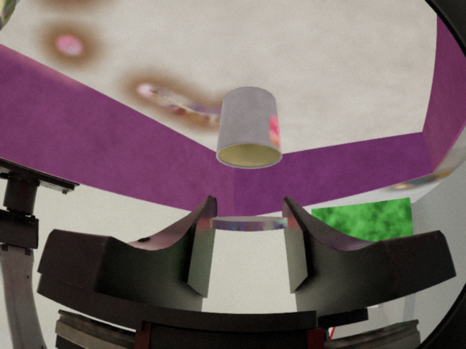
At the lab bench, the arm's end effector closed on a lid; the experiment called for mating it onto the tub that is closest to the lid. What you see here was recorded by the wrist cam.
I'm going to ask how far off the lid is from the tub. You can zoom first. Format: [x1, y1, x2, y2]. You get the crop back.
[170, 120, 310, 260]
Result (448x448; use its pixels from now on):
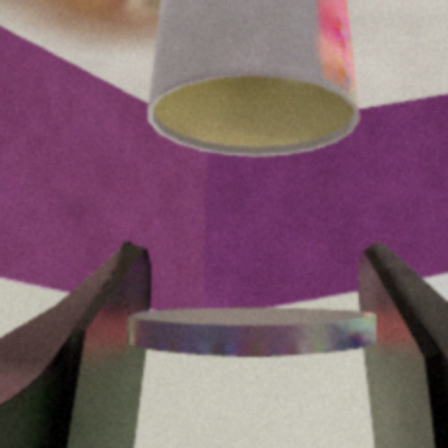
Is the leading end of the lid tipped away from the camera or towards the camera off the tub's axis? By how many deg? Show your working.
If it were straight, the lid would be seen about 84° from end-on
It's seen about 94° from end-on
Its back end leans 94 - 84 = 10° away from the camera, so its leading end points towards the camera
Answer: 10° towards
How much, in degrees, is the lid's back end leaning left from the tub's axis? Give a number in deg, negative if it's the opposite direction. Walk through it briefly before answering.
Leading end at (251, 315)
10 mm back along its center line: (250, 366)
If it were straight, that would be at (249, 367)
The difference has a component of 1.0 px right
At about 5.25 px/mm, that's 1.0 / 5.25 = 0.2 mm
Its back end leans asin(0.2 / 10) = 1° that way, so its leading end points left
Answer: -1
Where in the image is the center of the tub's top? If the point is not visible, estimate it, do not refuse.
(253, 120)
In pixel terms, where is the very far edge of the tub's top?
(253, 144)
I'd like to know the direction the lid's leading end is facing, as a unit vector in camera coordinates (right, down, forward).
[0.00, -0.99, 0.13]
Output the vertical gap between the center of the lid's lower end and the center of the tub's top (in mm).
39.9
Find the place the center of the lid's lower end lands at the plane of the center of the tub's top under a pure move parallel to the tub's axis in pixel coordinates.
(254, 120)
